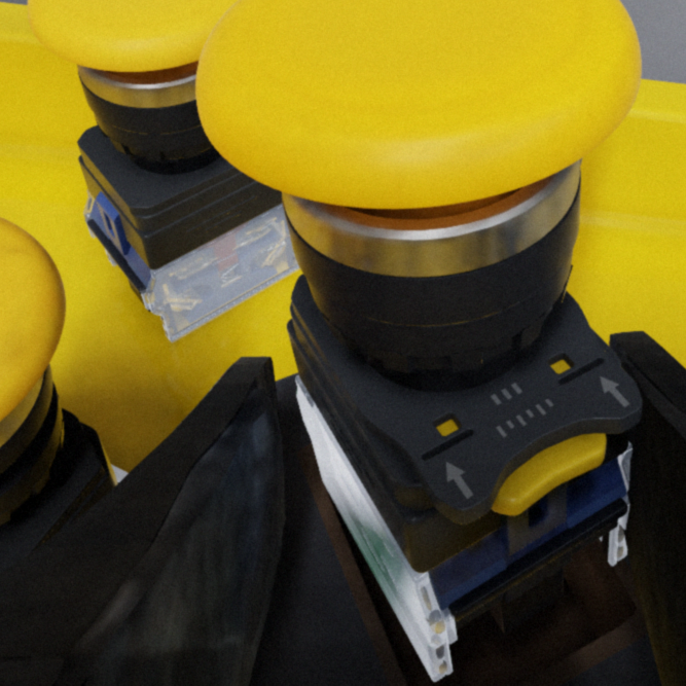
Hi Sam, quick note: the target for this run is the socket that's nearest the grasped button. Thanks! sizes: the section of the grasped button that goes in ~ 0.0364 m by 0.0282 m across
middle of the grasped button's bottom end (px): [468, 517]
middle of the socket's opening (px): [469, 532]
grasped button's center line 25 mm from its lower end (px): [455, 396]
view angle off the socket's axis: 24 degrees
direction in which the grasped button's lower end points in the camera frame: [0.05, 0.79, 0.61]
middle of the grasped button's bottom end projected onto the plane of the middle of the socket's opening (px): [466, 532]
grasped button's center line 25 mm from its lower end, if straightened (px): [480, 418]

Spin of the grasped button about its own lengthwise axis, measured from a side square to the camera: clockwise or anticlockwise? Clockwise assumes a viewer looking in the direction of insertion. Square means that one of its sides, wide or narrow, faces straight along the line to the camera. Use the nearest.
anticlockwise

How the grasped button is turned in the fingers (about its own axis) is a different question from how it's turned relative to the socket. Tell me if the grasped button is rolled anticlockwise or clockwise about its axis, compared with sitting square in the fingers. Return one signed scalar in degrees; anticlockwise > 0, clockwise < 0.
+28

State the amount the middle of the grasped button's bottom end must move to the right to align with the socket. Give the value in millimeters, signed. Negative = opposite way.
+0.3

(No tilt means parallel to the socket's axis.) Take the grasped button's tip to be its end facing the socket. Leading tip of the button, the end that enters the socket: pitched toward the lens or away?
Toward the lens

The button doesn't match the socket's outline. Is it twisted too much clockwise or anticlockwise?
anticlockwise

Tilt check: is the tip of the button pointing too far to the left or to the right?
right

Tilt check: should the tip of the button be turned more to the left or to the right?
left
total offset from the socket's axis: 0.4 mm
